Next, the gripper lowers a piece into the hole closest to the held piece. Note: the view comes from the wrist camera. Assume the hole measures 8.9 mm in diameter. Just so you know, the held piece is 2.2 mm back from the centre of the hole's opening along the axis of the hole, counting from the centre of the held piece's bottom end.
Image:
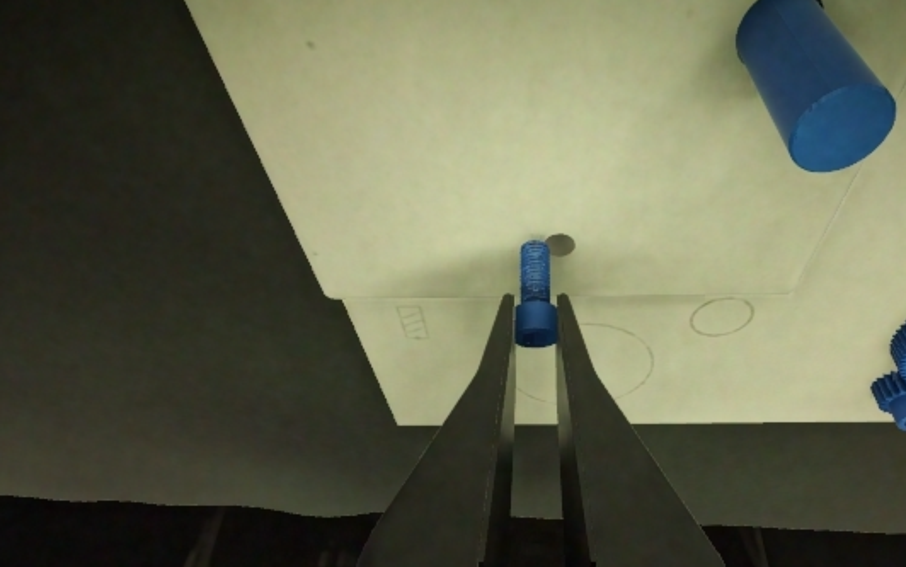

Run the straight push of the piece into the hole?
Not yet. Swing the piece's tail end 11° towards the camera, pivoting on its leading end. Move the piece 7 mm right and 1 mm away from the camera. Then guide it straight in.

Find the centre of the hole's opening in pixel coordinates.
(559, 245)

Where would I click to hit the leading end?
(534, 248)

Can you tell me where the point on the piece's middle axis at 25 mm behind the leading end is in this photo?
(536, 326)

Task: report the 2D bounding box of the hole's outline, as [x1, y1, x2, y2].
[543, 234, 574, 257]

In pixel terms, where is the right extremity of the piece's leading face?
(549, 248)

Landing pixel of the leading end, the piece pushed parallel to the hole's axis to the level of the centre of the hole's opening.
(534, 243)

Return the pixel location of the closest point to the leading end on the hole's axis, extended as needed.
(559, 251)
